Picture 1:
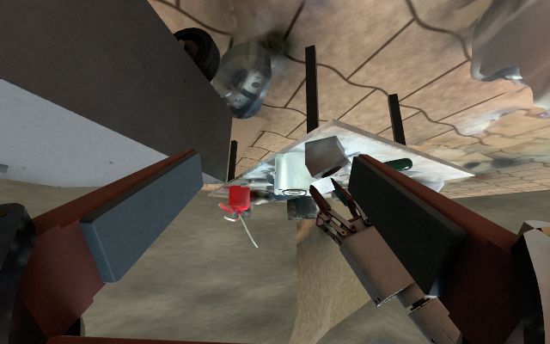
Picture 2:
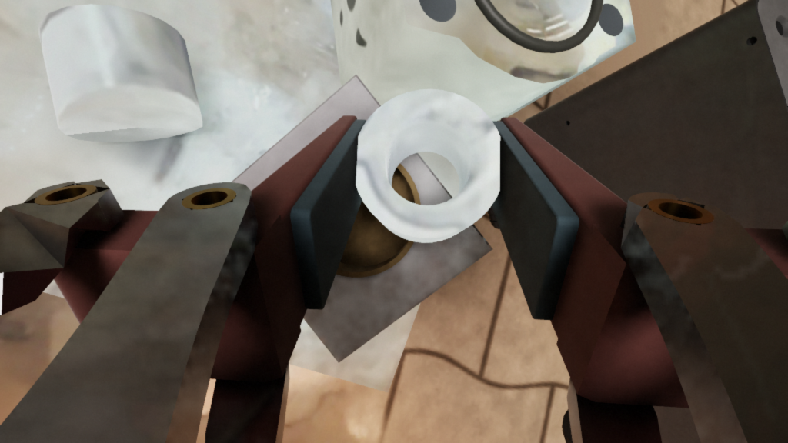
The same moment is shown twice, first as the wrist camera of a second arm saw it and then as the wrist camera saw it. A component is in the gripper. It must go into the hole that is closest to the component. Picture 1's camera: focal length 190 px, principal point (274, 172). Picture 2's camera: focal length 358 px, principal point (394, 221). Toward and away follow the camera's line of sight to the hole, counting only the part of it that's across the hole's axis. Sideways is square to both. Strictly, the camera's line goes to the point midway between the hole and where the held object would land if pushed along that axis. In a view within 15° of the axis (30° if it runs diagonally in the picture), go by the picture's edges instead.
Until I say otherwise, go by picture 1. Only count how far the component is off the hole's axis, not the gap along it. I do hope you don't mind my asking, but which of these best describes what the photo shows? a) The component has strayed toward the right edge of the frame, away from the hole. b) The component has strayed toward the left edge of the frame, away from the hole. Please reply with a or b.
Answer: b
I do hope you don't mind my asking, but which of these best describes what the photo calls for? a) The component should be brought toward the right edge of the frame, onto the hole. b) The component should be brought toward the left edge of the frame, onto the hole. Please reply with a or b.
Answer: a
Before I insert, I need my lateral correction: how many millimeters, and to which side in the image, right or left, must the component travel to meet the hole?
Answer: 25.9 mm, right
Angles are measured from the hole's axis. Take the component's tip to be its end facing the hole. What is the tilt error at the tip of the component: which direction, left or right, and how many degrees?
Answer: Right, 6°
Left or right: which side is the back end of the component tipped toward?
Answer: Left
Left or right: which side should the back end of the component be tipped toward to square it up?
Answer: Right
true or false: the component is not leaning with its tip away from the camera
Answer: true
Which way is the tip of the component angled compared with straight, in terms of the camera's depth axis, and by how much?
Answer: Toward the camera, 9°
